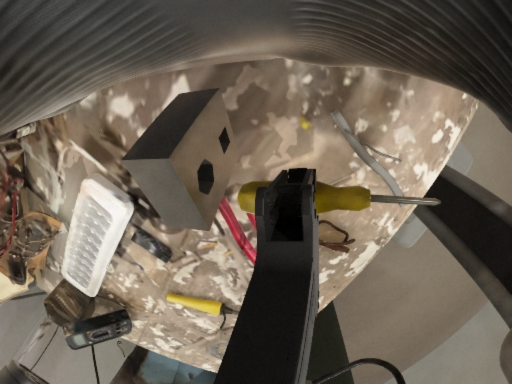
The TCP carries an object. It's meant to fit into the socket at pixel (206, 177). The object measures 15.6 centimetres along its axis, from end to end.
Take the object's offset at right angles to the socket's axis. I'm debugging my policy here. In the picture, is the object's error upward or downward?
Downward
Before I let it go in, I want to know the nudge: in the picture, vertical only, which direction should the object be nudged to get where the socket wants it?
Up
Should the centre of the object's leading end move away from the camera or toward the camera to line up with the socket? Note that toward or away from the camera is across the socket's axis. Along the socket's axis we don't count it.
Toward
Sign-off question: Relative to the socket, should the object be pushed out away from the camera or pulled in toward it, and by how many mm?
In toward the camera, 19 mm
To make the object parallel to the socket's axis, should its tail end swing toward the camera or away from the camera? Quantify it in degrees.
Away, 4 degrees
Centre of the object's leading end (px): (240, 198)
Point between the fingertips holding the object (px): (305, 194)
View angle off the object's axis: 66 degrees
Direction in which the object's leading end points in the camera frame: [-0.94, 0.00, 0.35]
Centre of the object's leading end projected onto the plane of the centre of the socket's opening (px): (216, 196)
